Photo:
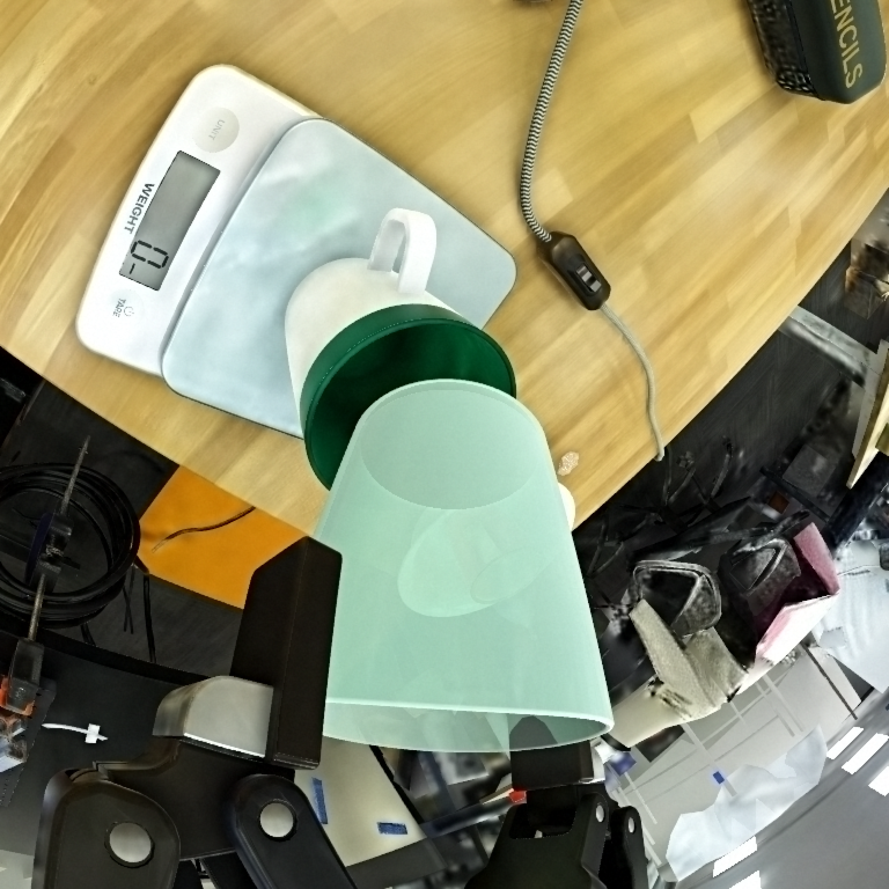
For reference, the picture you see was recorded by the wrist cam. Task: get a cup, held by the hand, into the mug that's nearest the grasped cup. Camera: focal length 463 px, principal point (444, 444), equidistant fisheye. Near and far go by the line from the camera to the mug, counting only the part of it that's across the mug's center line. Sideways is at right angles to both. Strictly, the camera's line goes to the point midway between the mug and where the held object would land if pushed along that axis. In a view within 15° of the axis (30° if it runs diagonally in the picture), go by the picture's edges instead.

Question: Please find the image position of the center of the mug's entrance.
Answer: (418, 426)

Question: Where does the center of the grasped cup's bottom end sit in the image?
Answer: (449, 451)

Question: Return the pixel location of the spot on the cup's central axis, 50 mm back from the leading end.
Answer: (441, 604)

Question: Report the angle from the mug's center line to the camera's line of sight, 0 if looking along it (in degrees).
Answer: 41 deg

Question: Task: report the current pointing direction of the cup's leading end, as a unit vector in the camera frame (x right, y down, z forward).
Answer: [0.04, -0.73, 0.68]

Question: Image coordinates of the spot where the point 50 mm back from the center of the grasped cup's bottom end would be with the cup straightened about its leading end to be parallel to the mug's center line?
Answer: (535, 573)

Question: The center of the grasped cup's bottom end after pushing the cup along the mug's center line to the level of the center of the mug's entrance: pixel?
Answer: (430, 423)

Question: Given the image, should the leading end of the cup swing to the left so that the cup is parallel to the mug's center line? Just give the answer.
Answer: yes

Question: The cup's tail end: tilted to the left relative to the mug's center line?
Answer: yes

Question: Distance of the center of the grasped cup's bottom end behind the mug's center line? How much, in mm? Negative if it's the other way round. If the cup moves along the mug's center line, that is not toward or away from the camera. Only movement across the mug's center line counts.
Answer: +1.9

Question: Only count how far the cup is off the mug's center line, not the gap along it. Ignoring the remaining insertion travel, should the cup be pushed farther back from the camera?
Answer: No.
